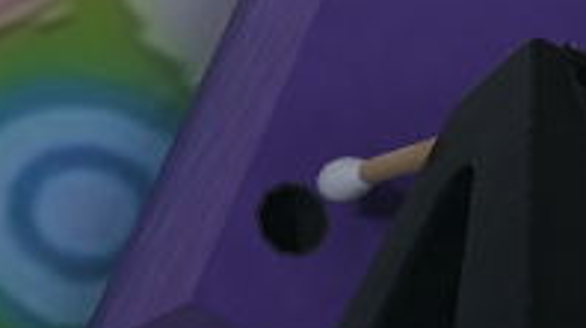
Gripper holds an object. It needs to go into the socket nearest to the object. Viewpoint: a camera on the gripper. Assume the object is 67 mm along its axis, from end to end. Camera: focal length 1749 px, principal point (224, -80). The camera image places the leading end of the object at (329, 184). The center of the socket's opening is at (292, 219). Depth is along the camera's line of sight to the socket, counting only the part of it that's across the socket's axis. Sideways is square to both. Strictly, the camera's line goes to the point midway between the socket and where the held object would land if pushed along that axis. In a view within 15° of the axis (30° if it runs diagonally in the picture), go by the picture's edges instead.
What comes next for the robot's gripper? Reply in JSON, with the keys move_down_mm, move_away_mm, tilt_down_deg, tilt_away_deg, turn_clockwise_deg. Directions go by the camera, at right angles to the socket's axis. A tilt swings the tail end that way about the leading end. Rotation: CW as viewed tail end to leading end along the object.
{"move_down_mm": 1.2, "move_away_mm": -2.1, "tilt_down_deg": -5, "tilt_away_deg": 0, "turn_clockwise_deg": 0}
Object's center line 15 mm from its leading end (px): (393, 165)
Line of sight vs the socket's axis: 22 degrees
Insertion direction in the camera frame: [-0.29, 0.33, 0.90]
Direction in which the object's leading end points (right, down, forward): [-0.32, 0.25, 0.91]
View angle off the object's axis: 23 degrees
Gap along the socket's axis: 7.5 mm
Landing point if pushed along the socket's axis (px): (303, 199)
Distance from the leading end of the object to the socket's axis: 2.4 mm
